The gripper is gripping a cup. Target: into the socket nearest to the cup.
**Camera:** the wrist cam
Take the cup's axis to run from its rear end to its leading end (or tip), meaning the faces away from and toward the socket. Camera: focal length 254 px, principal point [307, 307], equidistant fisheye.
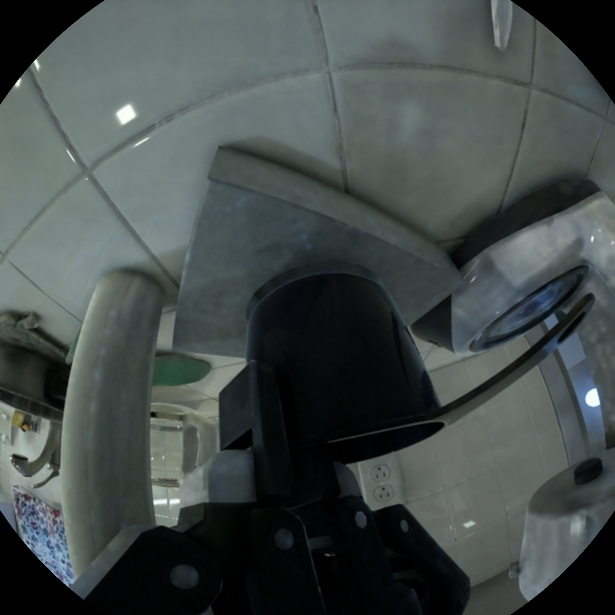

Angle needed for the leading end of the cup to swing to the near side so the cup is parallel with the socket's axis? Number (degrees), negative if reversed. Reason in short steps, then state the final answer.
If it were straight, the cup would be seen about 61° from end-on
It's seen about 53° from end-on
Its rear end leans 61 - 53 = 8° to the near side, so its leading end points to the far side
=> 8

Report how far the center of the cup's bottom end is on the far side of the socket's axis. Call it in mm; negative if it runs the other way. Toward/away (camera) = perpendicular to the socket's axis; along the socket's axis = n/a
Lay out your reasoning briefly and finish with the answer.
Leading end at [322, 325], socket at [317, 312]
Gap along the axis ≈ 15.8 mm
Pushed straight in, it lands at [316, 298]
Its miss has a component of 13.2 px to the near side
Scale that way ≈ 1.04 px/mm
Offset = 13.2 / 1.04 = 12.7 mm
=> -12.7

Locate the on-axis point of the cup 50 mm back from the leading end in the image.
[343, 428]

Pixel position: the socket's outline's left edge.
[250, 326]

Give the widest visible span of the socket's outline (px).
141 px

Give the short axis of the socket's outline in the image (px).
79 px

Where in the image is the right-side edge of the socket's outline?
[385, 296]

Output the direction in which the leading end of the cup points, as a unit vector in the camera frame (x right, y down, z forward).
[-0.13, -0.74, 0.66]

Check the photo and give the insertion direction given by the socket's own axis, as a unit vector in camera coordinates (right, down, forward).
[-0.16, -0.82, 0.55]

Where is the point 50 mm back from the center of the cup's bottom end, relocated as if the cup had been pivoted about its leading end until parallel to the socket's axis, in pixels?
[344, 430]
